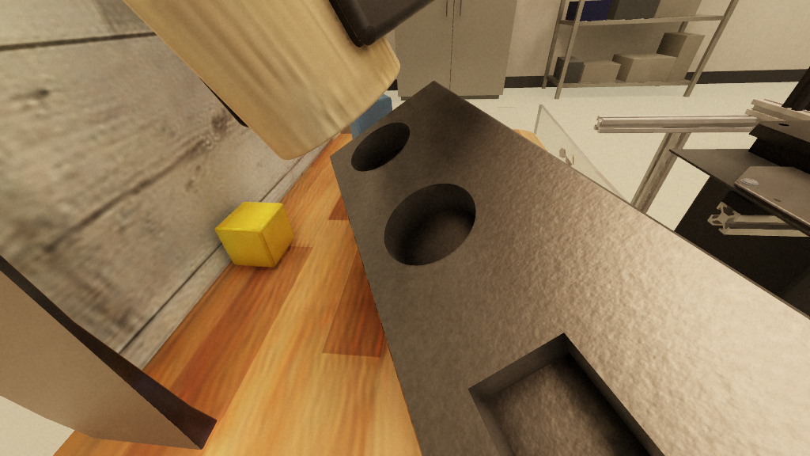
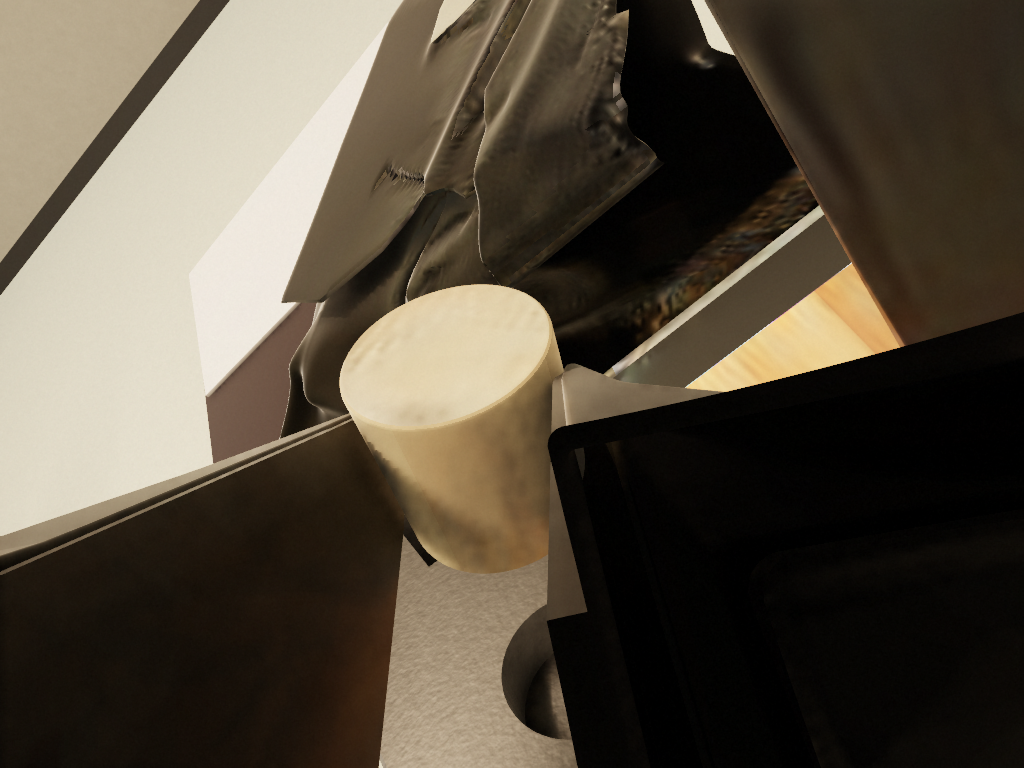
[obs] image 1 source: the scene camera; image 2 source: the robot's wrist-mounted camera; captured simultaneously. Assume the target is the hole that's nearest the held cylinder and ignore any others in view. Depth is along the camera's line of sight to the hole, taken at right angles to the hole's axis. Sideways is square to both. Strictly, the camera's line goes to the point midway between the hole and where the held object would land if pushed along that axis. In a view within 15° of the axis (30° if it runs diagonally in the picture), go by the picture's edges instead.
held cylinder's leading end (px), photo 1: (338, 110)
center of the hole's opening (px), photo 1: (426, 221)
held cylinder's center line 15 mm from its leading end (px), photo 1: (276, 28)
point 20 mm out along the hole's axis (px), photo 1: (392, 173)
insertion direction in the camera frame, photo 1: [0.46, 0.56, 0.69]
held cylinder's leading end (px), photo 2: (501, 495)
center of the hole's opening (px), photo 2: (576, 659)
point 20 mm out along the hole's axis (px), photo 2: (543, 591)
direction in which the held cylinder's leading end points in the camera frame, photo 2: [0.24, 0.73, 0.64]
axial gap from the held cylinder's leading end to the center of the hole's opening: 39.8 mm
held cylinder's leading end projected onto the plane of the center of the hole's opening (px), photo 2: (573, 646)
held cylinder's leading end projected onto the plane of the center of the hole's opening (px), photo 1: (426, 229)
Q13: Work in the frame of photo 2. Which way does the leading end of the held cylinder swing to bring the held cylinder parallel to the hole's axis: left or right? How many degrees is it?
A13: right, 3 deg
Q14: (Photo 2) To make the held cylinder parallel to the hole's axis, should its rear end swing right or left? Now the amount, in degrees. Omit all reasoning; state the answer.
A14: left, 3 deg
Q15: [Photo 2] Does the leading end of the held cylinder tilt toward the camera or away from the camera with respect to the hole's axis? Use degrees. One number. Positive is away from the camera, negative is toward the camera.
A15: 7
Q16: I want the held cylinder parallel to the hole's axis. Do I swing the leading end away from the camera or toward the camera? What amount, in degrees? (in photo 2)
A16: toward, 7 deg
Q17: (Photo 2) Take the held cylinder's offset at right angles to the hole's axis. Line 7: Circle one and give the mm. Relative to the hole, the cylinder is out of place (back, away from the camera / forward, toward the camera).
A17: Back, away from the camera, 2.8 mm
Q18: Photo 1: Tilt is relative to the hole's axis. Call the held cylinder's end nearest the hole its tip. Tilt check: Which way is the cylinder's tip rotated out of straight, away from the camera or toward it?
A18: The tip is rotated 8° toward the camera.
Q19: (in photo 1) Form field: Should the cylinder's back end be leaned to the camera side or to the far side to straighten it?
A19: The back end should be leaned 8° to the camera side.
